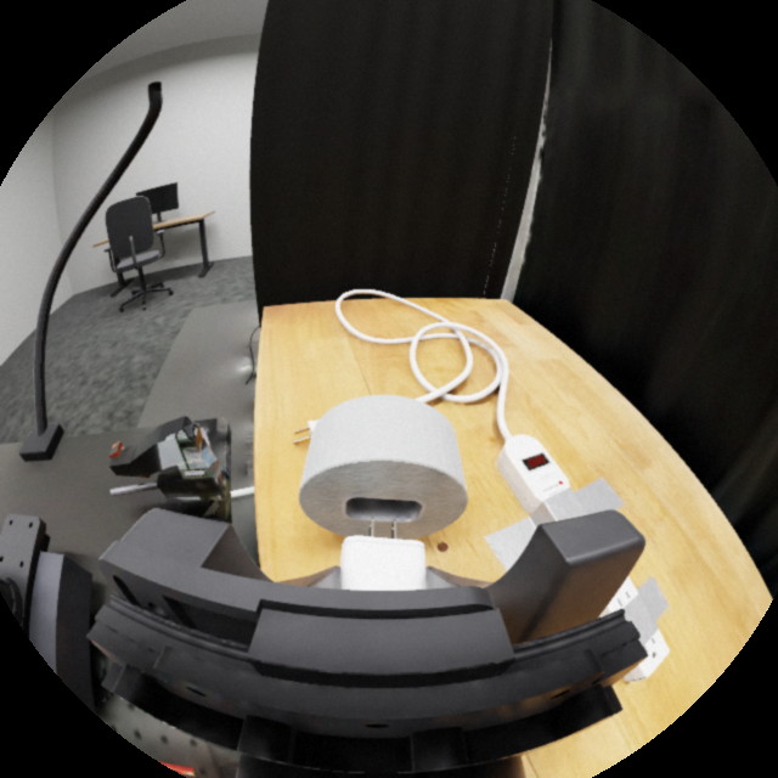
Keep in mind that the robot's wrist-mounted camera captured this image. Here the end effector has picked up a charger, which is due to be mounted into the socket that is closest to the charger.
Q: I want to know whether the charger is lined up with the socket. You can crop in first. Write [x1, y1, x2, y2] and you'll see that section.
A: [310, 450, 490, 630]
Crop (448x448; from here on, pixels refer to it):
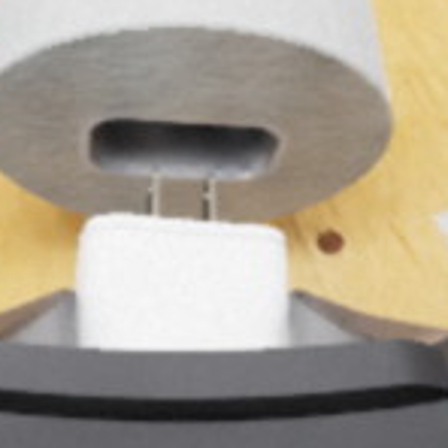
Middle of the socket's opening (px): (182, 152)
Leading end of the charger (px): (181, 175)
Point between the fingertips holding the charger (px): (175, 307)
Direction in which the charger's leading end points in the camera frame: [-0.01, -0.64, 0.76]
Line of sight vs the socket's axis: 62 deg
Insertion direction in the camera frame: [0.00, -0.62, 0.78]
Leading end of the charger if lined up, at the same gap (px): (181, 190)
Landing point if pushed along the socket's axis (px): (182, 136)
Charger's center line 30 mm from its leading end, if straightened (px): (180, 300)

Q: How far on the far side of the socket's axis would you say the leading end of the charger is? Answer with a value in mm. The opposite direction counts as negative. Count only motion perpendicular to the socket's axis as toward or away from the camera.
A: -8

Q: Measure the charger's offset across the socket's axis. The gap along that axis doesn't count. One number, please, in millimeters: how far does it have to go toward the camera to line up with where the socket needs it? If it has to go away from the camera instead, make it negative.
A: -8 mm

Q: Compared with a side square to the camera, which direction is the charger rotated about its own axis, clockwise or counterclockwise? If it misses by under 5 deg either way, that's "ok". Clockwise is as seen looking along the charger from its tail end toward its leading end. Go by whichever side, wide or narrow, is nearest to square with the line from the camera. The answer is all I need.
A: Clockwise

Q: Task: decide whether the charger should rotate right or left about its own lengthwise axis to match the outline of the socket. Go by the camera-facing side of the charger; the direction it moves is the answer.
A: Left

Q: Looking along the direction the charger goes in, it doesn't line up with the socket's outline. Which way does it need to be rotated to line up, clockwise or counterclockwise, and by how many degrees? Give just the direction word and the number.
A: counterclockwise 8

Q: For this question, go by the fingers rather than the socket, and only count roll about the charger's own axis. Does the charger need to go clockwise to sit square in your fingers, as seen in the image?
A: No

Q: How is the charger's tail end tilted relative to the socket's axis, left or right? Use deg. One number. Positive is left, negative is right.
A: 0

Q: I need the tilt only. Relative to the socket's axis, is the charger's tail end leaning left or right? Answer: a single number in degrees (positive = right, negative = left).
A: 0
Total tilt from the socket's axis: 1 deg
